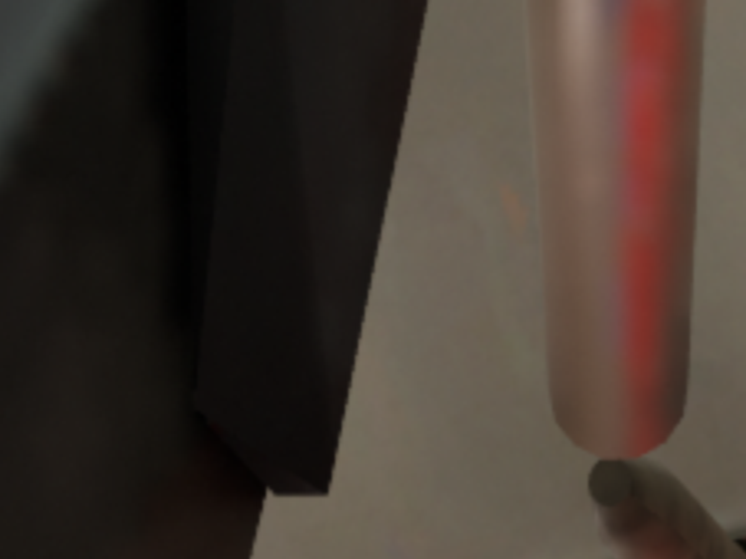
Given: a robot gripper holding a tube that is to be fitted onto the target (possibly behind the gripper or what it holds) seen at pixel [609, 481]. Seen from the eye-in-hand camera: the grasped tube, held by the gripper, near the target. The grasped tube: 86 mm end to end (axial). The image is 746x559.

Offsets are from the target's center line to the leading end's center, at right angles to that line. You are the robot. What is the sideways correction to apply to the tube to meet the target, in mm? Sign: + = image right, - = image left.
-2.6 mm

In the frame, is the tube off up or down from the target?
up

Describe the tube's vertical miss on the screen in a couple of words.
Too far up

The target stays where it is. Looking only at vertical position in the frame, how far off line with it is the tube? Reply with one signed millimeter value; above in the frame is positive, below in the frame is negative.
+5.5 mm

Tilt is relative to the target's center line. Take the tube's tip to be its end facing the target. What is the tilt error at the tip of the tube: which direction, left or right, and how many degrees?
Left, 12.7°

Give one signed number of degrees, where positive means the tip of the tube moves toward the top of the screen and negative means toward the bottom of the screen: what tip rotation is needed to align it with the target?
11.9

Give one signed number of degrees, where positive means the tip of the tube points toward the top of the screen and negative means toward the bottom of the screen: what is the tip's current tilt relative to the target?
-11.9
